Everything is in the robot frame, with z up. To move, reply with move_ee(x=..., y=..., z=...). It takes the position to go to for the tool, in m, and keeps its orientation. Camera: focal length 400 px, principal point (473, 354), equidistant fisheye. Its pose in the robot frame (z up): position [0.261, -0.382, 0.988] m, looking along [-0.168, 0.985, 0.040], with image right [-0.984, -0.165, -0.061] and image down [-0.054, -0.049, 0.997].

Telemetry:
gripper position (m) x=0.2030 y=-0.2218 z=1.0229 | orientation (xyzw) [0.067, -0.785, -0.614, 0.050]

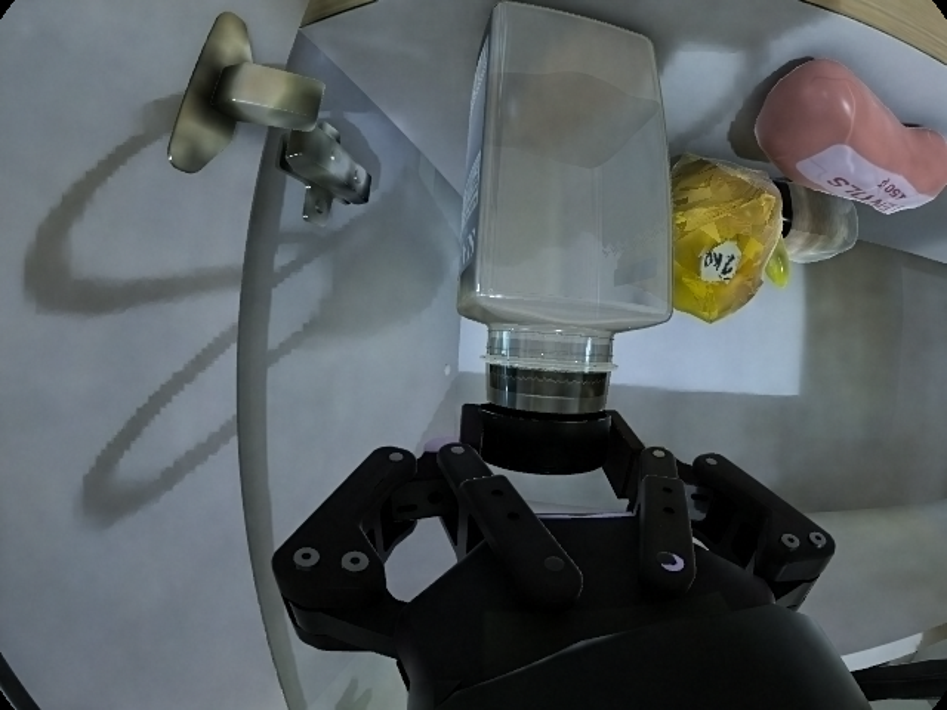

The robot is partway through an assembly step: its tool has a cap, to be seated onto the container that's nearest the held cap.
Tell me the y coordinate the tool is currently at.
-0.2218 m
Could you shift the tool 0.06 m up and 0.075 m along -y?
move_ee(x=0.2030, y=-0.2968, z=1.0829)
